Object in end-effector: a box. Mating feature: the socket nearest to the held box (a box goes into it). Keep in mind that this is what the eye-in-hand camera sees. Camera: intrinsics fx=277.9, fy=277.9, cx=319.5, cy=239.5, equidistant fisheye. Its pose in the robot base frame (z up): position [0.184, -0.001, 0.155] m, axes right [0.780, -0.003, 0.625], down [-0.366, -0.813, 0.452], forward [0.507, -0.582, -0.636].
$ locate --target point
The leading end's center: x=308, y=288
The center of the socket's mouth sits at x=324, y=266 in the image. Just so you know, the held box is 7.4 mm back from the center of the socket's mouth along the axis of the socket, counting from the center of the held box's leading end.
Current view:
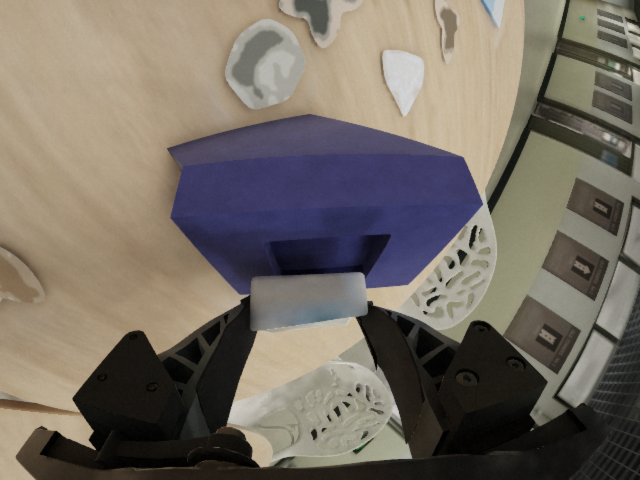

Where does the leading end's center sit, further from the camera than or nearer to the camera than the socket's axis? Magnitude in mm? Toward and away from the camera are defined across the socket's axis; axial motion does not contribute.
further, 13 mm
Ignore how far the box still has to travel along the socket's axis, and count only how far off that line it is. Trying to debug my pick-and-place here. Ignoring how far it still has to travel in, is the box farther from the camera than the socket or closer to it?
Farther
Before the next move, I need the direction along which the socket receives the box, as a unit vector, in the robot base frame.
[0.50, 0.47, -0.72]
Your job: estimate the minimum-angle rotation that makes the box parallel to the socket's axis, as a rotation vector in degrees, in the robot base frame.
[-3, 1, -2]
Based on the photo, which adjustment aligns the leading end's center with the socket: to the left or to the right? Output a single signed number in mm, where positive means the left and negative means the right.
-9
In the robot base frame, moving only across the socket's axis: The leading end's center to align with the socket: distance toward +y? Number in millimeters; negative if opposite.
12
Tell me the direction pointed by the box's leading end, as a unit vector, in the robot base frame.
[0.50, 0.53, -0.69]
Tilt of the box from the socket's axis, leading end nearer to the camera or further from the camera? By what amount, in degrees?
nearer, 3.8°
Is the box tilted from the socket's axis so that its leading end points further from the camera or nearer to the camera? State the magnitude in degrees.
nearer, 3.8°
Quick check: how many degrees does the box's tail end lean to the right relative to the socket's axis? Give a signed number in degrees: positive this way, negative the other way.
-1.1
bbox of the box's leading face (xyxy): [249, 270, 364, 299]
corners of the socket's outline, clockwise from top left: x=260, y=240, x=392, y=233, x=366, y=282, x=279, y=287
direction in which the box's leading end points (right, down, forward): [-0.04, -0.92, 0.38]
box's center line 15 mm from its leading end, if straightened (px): x=309, y=315
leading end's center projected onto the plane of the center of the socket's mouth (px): x=307, y=275
